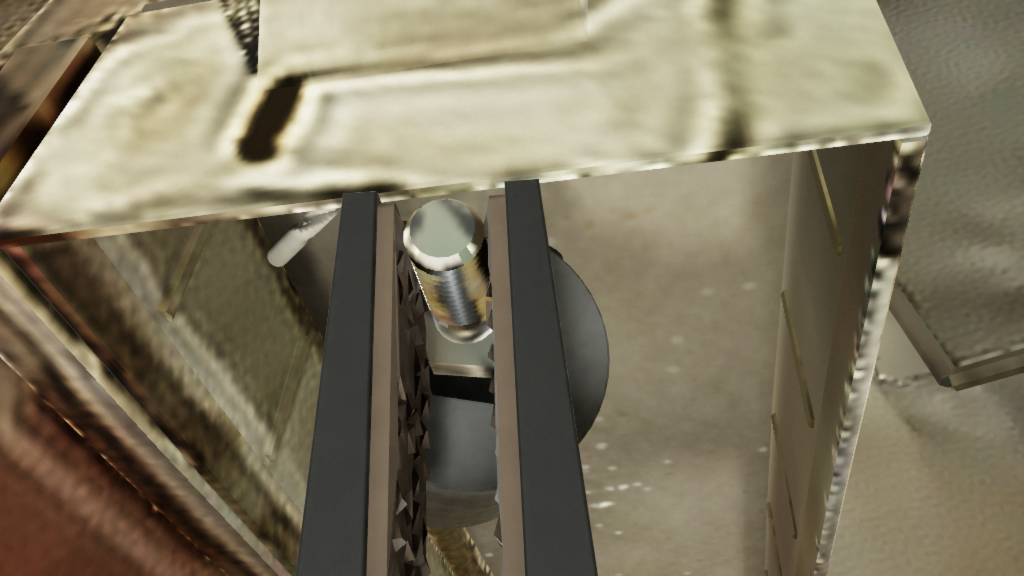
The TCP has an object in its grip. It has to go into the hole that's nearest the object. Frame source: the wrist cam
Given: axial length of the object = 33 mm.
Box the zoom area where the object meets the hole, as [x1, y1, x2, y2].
[290, 160, 620, 490]
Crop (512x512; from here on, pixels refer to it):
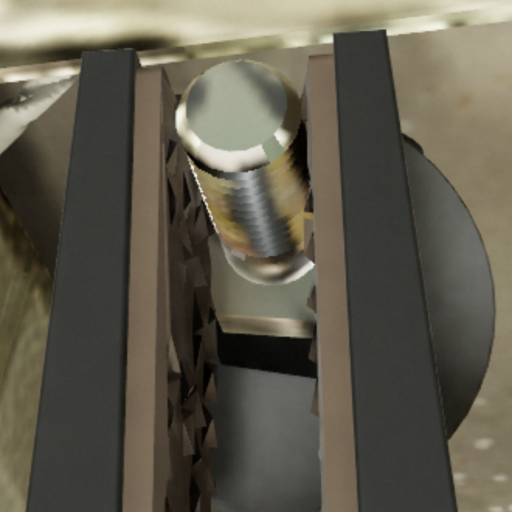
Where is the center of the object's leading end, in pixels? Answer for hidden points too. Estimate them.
(280, 260)
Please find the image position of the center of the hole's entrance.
(281, 290)
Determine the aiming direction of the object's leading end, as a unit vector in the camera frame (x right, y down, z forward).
[0.06, 0.40, 0.92]
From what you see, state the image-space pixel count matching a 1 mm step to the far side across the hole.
9.0
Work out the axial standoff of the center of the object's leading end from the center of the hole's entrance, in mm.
8.1
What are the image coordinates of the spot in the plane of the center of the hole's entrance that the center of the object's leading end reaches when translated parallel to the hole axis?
(272, 287)
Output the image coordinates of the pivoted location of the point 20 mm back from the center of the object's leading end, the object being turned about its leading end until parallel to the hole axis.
(302, 180)
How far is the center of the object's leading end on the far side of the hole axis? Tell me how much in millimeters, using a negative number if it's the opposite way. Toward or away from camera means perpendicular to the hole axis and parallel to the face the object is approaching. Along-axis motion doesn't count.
0.0
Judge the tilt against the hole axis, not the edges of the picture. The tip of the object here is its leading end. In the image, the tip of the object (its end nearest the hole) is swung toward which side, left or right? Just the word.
right
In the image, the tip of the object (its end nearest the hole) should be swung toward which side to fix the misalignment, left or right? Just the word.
left
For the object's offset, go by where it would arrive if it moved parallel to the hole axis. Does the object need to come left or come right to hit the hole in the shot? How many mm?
Right, 1.0 mm
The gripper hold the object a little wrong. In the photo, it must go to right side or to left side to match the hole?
Right side
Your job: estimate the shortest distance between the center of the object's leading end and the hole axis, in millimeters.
1.0
